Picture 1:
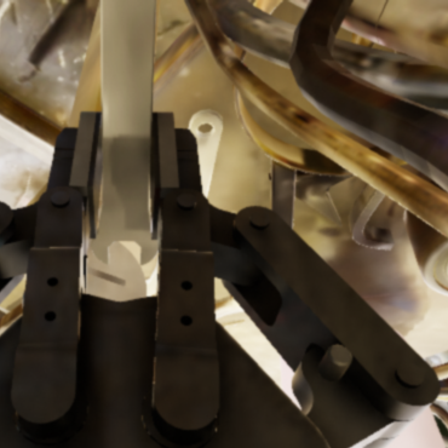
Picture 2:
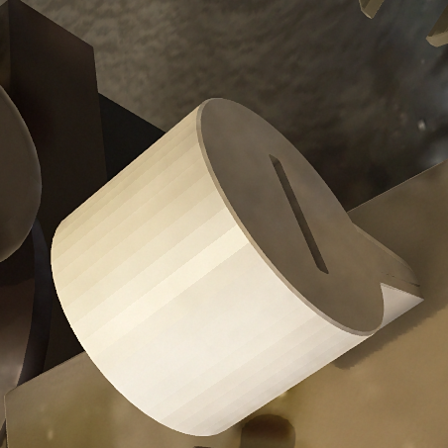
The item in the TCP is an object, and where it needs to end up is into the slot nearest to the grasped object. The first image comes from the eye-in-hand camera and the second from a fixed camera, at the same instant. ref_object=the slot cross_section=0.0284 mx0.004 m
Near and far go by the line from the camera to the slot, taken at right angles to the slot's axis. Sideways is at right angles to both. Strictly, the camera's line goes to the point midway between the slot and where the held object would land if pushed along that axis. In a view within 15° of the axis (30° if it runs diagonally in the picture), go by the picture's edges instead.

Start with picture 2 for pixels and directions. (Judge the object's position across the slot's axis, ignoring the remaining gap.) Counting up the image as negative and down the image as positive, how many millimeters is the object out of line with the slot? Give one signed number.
-14.6 mm

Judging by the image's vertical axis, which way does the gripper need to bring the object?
Down

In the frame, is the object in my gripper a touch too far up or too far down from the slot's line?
up

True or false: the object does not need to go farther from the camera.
False

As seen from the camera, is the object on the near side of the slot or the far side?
near

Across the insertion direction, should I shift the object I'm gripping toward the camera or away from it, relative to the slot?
I should shift it away from the camera.

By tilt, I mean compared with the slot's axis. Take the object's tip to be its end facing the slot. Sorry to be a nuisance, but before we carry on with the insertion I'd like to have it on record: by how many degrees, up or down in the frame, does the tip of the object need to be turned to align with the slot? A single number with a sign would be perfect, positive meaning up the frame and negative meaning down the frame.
+20°

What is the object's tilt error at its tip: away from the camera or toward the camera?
The tip is off by 19° toward the camera.

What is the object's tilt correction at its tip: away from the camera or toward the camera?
The tip needs 19° away from the camera.

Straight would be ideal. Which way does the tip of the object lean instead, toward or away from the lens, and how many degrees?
Toward the lens, 19°
